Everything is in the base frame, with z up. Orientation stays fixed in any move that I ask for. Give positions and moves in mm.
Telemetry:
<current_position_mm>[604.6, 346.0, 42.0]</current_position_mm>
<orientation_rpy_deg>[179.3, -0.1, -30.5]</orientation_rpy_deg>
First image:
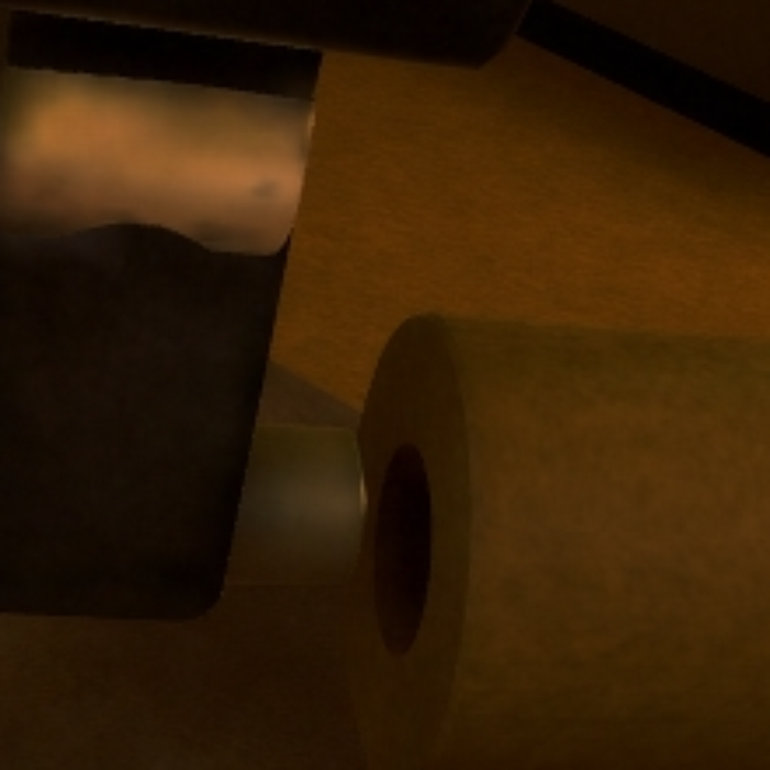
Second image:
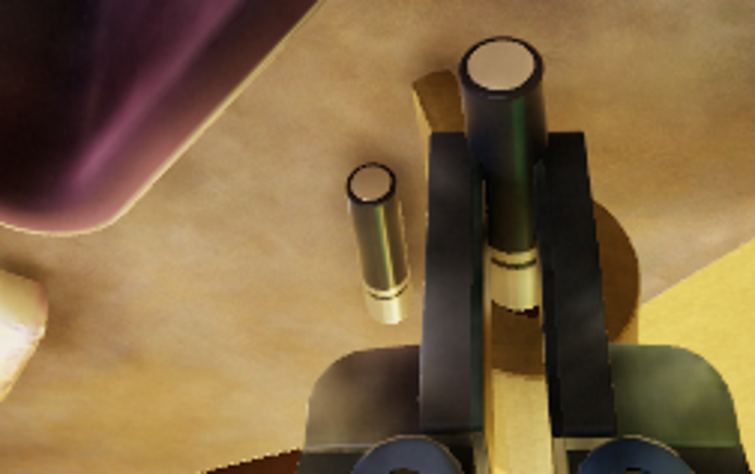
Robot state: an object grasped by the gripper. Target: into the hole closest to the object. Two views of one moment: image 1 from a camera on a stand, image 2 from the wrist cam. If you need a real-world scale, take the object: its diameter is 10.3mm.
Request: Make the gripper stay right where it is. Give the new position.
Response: [604.6, 346.0, 42.0]
